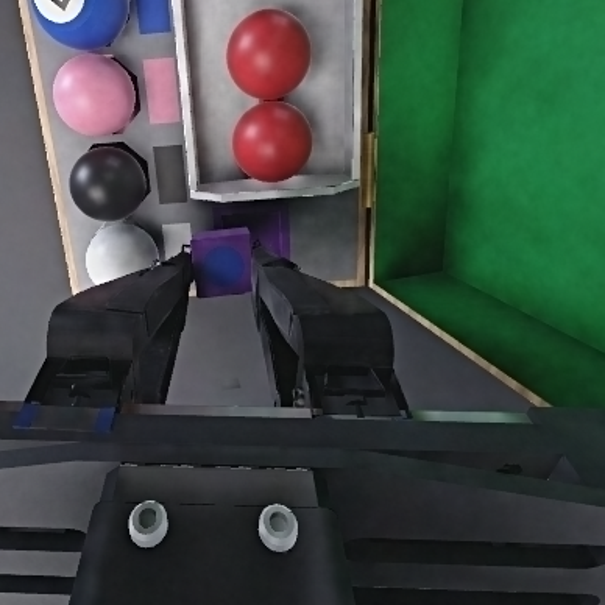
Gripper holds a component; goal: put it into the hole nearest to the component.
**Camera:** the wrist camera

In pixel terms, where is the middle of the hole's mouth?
(252, 241)
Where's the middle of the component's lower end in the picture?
(223, 256)
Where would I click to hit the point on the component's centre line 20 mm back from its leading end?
(223, 265)
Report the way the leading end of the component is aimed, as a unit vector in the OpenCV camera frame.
[0.03, -0.11, 0.99]
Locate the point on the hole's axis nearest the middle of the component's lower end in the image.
(253, 248)
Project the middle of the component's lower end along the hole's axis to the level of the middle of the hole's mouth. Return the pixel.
(224, 248)
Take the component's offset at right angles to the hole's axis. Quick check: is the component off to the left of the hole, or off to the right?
It's off to the left.
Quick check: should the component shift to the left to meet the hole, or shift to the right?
It should shift to the right.
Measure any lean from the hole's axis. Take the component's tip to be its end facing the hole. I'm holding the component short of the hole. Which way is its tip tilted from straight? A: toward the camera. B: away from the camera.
B
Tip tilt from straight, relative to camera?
10° away from the camera.
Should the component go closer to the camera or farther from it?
Closer
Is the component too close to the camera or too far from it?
Too far
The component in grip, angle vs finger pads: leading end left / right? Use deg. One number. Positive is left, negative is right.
0
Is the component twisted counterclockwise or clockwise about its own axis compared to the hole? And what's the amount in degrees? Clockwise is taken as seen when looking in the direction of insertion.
counterclockwise, 3 deg
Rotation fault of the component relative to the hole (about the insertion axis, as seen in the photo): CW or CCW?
CCW
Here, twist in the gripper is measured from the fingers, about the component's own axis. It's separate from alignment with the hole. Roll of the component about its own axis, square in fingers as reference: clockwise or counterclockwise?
counterclockwise
